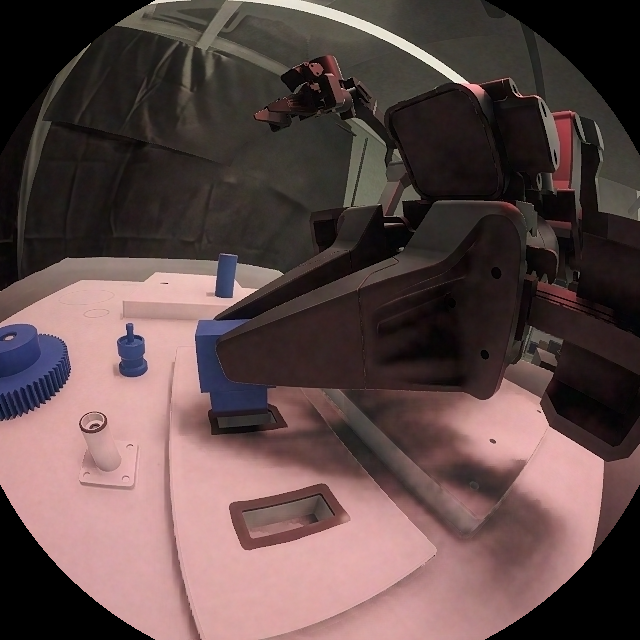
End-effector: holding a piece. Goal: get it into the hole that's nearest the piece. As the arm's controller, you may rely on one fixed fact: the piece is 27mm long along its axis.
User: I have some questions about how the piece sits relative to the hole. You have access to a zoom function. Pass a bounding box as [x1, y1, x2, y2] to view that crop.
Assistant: [150, 300, 330, 480]
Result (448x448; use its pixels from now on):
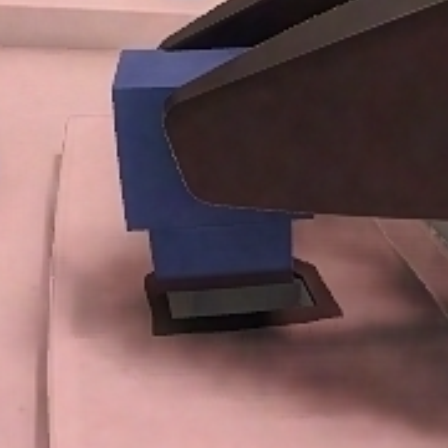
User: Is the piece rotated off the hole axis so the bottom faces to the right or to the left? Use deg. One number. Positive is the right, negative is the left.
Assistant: +5.2
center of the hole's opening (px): (237, 287)
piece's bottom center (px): (222, 268)
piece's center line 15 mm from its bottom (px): (215, 163)
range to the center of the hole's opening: 8.2 cm
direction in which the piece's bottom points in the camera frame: [-0.09, 0.95, 0.29]
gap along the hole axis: 3.2 mm
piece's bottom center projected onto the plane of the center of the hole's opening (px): (222, 288)
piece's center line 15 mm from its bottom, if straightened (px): (227, 163)
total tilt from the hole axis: 5.2°
